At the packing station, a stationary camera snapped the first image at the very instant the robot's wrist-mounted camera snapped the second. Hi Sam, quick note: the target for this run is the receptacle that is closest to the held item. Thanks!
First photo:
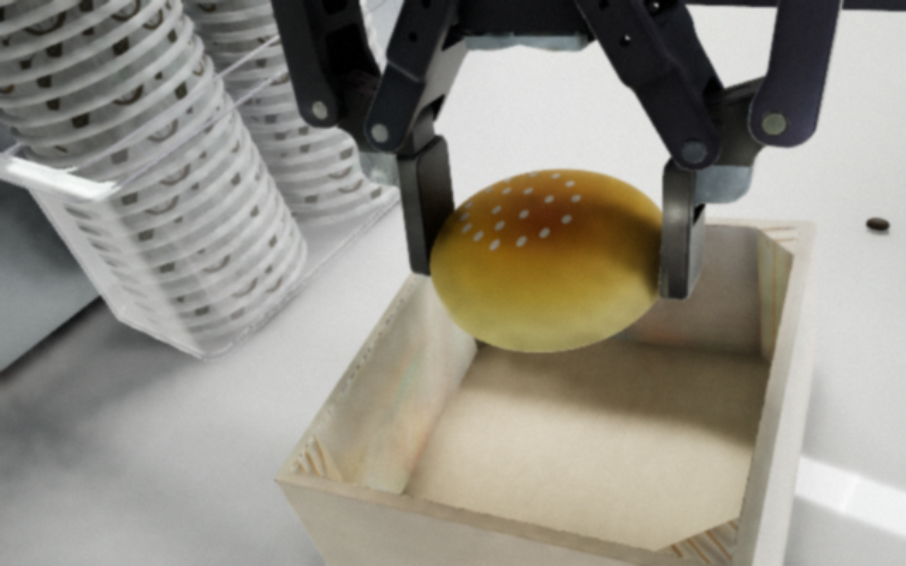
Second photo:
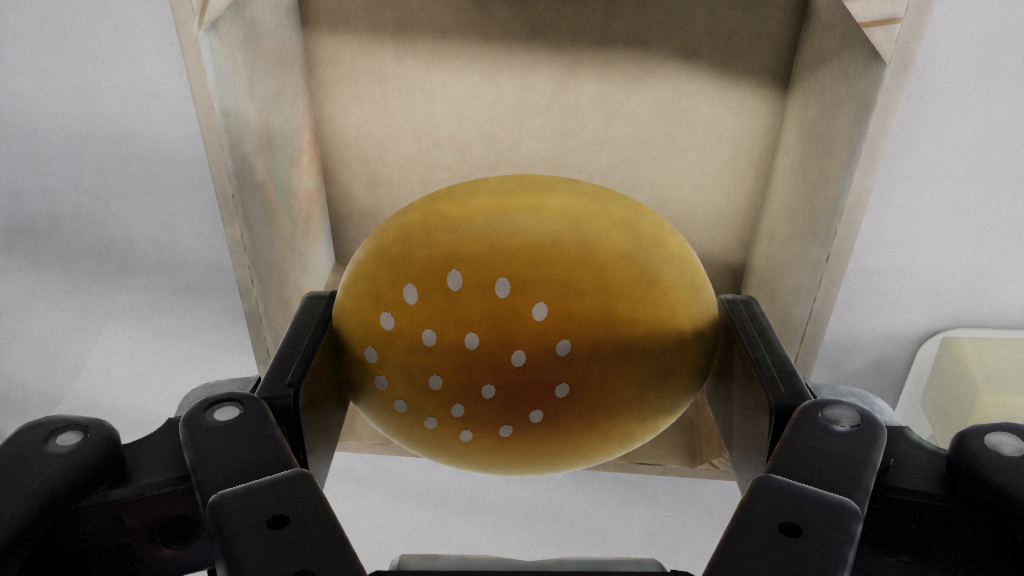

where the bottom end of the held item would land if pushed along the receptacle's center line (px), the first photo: [566, 330]
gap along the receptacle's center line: 25.8 mm
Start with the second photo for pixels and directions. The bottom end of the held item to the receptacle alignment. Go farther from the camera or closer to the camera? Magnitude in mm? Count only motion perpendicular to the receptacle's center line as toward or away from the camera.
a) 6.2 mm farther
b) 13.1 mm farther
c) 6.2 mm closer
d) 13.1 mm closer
a
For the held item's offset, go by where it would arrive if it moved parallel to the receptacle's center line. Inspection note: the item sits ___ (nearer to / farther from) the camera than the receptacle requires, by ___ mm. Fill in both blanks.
Nearer to, 6.2 mm
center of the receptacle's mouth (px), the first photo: [557, 344]
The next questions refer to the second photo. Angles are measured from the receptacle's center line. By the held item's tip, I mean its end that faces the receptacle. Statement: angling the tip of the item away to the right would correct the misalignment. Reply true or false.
true
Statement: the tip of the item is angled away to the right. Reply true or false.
false
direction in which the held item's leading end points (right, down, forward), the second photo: [0.00, -0.66, 0.75]
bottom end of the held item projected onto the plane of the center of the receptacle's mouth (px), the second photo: [532, 241]
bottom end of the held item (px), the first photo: [551, 266]
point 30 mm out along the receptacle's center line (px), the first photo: [538, 269]
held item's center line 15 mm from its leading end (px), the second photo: [524, 384]
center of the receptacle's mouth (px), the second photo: [527, 264]
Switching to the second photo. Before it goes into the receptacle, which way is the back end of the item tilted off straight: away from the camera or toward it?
The back end is tilted 2° away from the camera.
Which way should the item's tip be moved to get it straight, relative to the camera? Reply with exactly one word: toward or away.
away
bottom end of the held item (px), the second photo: [523, 323]
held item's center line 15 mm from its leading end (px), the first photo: [544, 227]
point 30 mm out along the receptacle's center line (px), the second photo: [517, 362]
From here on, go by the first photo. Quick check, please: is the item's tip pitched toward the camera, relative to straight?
No
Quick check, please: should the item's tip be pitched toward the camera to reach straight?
Yes
